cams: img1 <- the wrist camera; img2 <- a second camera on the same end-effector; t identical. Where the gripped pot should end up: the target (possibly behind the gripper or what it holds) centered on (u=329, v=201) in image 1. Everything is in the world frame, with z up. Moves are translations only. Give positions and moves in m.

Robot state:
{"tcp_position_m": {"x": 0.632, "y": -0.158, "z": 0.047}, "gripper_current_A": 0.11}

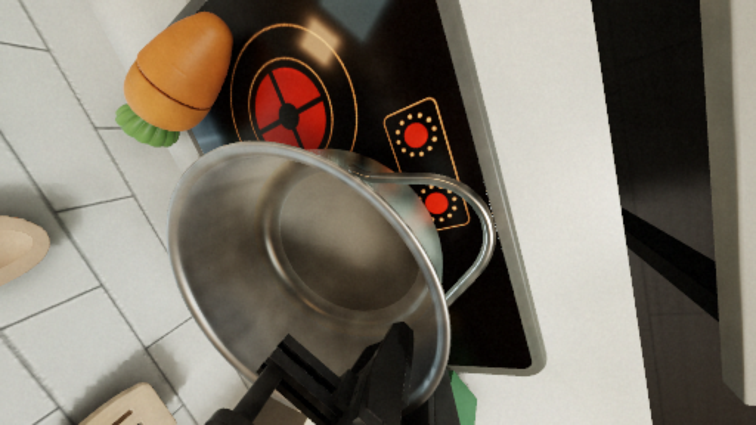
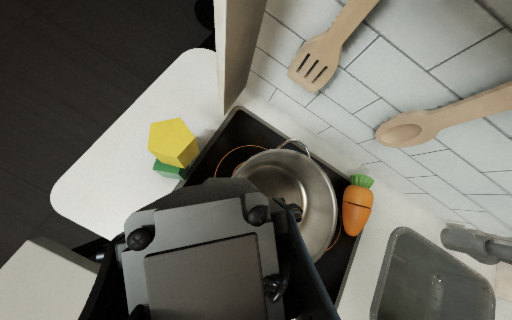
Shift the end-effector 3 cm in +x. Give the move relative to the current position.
{"x": 0.030, "y": 0.000, "z": 0.000}
